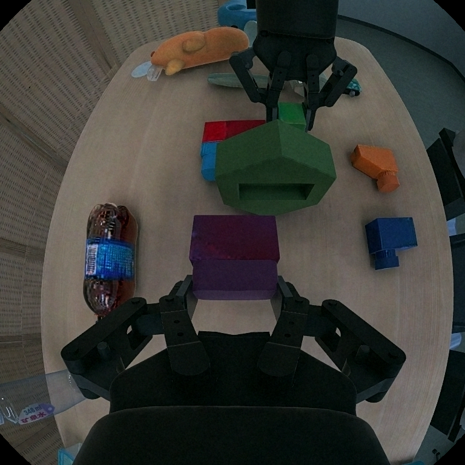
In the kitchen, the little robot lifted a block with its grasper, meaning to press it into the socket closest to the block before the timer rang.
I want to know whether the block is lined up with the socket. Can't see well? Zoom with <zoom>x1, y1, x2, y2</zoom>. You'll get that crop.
<zoom>130, 100, 390, 360</zoom>
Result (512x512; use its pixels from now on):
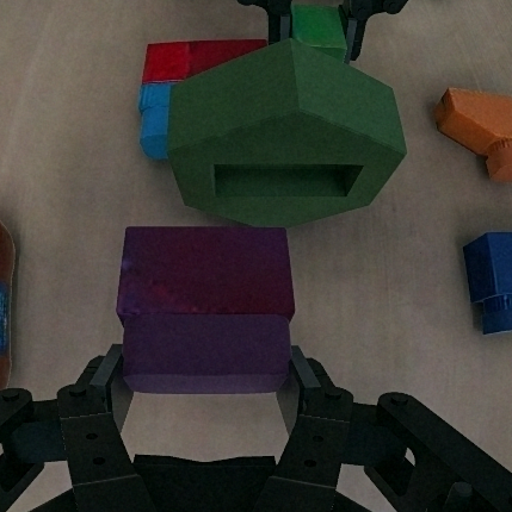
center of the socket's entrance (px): (284, 181)
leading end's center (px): (205, 247)
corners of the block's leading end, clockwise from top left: (125, 225), (286, 225), (274, 266), (136, 266)
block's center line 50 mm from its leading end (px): (206, 364)
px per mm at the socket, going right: 2.2
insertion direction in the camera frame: [0.02, -0.97, 0.25]
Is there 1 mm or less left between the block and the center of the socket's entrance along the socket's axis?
no
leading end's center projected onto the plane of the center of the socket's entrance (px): (206, 178)
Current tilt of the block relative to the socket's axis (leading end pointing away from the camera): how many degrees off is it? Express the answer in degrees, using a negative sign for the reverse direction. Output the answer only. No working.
16
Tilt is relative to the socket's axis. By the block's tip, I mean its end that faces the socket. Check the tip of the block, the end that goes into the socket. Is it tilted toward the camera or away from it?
Away from it
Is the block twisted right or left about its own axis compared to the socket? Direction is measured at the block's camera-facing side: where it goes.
right
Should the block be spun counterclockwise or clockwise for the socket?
Counterclockwise
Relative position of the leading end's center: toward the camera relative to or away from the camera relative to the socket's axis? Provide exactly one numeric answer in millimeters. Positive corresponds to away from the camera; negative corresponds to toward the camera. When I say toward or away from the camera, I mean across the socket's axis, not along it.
-4.9
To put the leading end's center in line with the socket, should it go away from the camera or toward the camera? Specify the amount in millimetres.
away, 4.9 mm
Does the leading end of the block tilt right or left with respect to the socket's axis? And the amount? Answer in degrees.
left, 3°
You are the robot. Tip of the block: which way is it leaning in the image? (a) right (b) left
b
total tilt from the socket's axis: 16°
